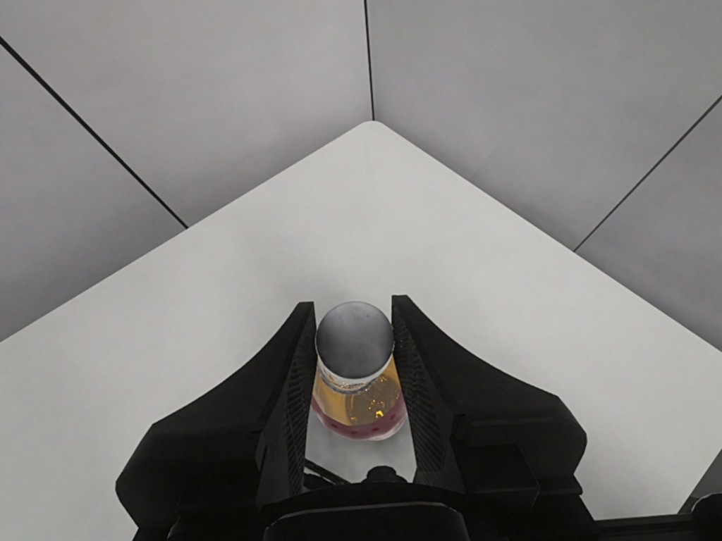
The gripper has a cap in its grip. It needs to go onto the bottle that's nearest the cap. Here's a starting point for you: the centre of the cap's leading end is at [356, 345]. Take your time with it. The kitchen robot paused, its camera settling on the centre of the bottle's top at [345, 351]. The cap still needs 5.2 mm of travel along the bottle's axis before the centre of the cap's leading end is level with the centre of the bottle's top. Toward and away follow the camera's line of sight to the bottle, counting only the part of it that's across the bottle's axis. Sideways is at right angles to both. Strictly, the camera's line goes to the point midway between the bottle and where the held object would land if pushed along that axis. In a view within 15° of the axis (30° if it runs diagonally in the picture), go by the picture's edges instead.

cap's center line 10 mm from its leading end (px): [354, 338]
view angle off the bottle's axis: 17°
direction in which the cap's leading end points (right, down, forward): [0.03, 0.47, 0.88]
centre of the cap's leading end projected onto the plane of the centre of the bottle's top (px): [357, 348]
